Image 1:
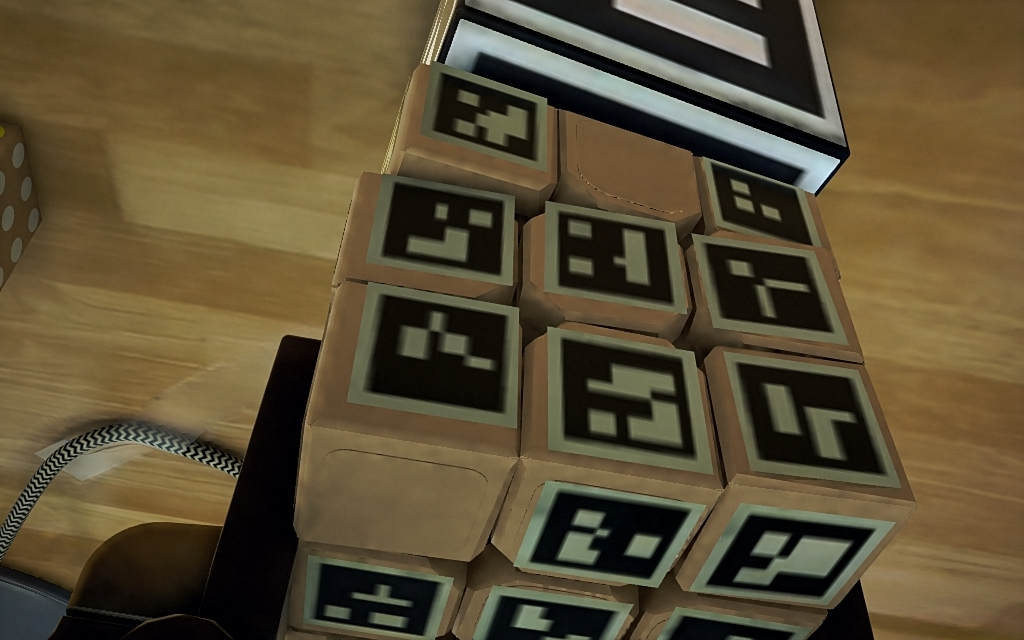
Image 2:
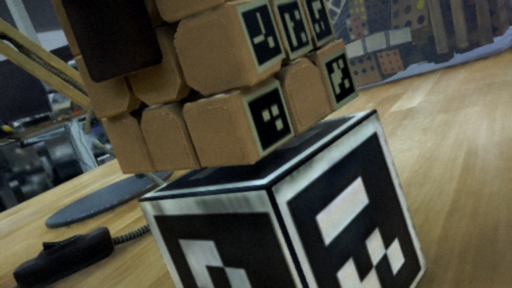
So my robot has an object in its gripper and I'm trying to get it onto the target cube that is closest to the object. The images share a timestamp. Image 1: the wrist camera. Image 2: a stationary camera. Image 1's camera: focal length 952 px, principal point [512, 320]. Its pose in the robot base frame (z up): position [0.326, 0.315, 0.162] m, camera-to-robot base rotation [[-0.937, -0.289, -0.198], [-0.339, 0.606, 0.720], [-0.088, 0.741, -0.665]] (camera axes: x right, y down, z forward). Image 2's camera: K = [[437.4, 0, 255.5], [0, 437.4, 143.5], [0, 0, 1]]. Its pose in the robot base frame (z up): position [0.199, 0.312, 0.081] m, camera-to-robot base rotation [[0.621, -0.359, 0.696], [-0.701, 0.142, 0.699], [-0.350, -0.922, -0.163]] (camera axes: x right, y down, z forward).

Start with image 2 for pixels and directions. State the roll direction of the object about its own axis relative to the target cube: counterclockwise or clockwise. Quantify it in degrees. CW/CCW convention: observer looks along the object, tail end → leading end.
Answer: Counterclockwise, 1°
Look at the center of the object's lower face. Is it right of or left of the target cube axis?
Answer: Left
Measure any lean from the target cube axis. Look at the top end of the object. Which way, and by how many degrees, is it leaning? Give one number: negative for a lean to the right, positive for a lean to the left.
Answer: -3°
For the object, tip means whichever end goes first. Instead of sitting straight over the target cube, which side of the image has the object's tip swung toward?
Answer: Left
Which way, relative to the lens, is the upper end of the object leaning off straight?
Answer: Toward the lens
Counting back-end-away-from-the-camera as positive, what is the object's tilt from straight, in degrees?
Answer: -3 degrees
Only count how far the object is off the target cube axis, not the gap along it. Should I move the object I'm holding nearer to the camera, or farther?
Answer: I should move it nearer.
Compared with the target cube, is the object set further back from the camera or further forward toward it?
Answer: Further back
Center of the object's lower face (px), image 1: [553, 276]
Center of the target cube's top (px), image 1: [578, 231]
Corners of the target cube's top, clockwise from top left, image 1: [454, 4], [856, 154], [664, 388], [353, 294]
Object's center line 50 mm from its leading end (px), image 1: [540, 574]
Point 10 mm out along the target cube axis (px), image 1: [575, 279]
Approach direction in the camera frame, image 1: [0.09, -0.74, 0.67]
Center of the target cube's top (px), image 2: [256, 153]
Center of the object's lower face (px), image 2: [243, 136]
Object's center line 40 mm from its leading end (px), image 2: [201, 10]
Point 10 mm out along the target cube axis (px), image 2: [245, 123]
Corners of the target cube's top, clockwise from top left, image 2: [135, 199], [250, 135], [378, 107], [266, 185]
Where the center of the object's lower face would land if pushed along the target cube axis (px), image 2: [249, 153]
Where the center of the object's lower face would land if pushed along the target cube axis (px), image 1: [555, 248]
